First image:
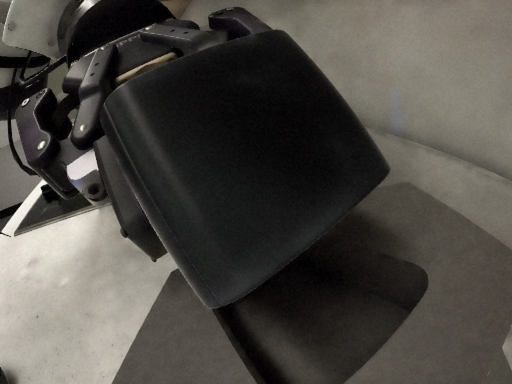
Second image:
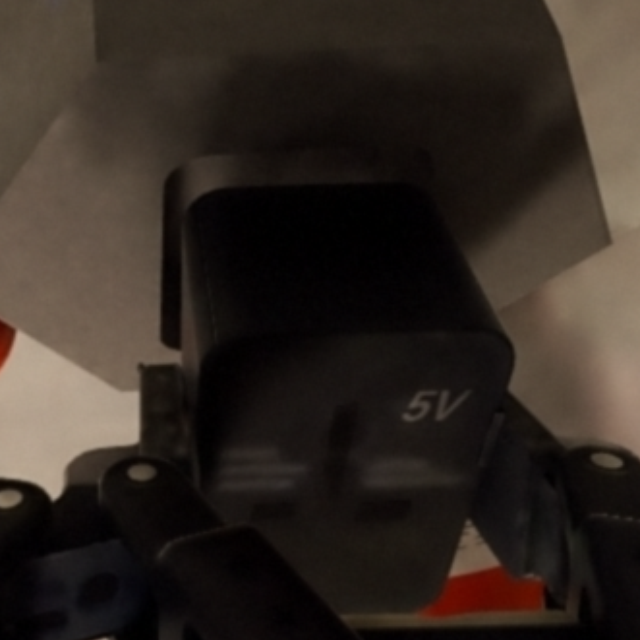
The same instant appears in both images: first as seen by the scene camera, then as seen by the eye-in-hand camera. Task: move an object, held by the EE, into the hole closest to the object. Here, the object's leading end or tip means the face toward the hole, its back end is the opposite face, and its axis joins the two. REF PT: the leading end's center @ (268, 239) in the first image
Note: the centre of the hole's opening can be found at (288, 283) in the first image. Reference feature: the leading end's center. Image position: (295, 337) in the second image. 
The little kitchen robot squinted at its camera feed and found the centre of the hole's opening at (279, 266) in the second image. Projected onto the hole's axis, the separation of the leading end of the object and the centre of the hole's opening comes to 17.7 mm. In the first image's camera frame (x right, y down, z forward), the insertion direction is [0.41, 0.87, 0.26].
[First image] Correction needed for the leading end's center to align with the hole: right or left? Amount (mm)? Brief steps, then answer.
Leading end at (268, 239), hole at (288, 283)
Gap along the axis ≈ 17.7 mm
Pushed straight in, it lands at (289, 281)
Its miss has a component of 1.2 px right
Scale that way ≈ 3.03 px/mm
Offset = 1.2 / 3.03 = 0.4 mm
Final answer: Left, 0.4 mm
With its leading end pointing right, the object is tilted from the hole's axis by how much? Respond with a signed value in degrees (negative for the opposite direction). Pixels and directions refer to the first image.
8
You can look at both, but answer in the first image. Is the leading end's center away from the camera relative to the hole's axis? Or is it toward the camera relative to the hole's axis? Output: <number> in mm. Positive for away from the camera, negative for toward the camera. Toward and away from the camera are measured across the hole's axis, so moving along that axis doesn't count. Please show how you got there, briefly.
The first image: leading end at (268, 239), hole at (288, 283)
The second image: leading end at (295, 337), hole at (279, 266)
Let g be the gap along the axis, d the offset away from the first image's camera, and s the offset to the right in the first image
s ≈ 0.4 mm
In the first image it looks 14.4 mm out along the axis: 0.8 g + 0.61 d = 14.4
In the second image it looks 15.1 mm out along the axis: 0.86 g - 0.44 d + 0.25 s = 15.1
Solving: g = 17.7 mm, d = 0.4 mm
Final answer: 0.4
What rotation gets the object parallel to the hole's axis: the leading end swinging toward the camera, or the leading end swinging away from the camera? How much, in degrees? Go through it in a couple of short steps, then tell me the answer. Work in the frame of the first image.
If it were straight, the object would be seen about 64° from end-on
It's seen about 83° from end-on
Its back end leans 83 - 64 = 19° away from the camera, so its leading end points toward the camera
Final answer: Away, 19°
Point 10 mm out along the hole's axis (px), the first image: (277, 260)
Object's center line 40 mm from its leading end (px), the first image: (197, 133)
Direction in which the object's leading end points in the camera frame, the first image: [0.56, 0.83, -0.06]
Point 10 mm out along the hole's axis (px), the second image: (286, 306)
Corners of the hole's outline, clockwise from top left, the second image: (163, 157), (449, 141), (360, 341), (159, 353)
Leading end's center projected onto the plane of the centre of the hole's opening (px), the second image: (282, 264)
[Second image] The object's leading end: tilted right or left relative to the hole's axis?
Left
